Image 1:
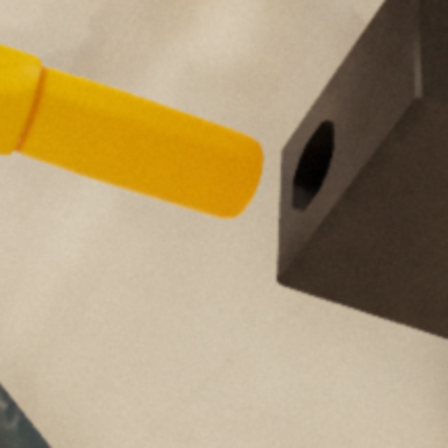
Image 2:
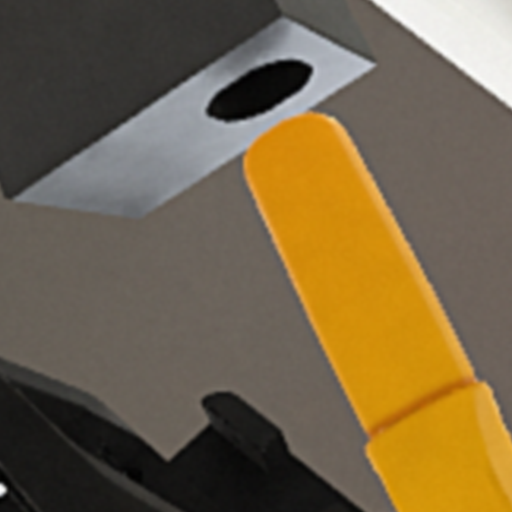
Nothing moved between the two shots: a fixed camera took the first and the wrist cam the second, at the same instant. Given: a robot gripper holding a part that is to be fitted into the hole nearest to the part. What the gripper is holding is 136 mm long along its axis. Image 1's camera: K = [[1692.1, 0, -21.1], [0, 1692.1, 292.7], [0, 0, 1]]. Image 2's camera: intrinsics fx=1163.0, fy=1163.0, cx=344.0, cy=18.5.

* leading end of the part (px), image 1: [252, 182]
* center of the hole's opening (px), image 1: [312, 166]
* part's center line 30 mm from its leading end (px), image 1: [31, 110]
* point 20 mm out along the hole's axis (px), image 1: [169, 118]
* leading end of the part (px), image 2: [285, 133]
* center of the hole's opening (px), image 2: [260, 91]
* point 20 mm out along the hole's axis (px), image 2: [336, 254]
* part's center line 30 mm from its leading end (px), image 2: [421, 404]
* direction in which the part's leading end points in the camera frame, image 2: [-0.44, -0.80, 0.40]
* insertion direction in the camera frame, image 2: [-0.42, -0.81, 0.41]
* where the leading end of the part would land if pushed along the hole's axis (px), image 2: [257, 73]
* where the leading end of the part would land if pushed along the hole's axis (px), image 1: [304, 200]
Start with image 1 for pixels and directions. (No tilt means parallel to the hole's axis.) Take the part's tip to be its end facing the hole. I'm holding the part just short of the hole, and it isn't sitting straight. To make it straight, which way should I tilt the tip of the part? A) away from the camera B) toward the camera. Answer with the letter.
A
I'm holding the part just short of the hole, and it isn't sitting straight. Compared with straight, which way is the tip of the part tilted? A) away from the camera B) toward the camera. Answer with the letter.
B
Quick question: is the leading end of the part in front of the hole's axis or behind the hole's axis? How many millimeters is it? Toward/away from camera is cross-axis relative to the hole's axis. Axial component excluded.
in front, 1.6 mm
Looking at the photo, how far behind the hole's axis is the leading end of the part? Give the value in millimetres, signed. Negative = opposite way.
-1.6
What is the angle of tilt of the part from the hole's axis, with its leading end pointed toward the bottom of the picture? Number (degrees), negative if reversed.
0
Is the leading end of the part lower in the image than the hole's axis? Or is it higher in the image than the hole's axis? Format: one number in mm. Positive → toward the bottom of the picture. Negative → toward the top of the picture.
4.4
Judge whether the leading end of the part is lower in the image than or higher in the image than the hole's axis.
lower
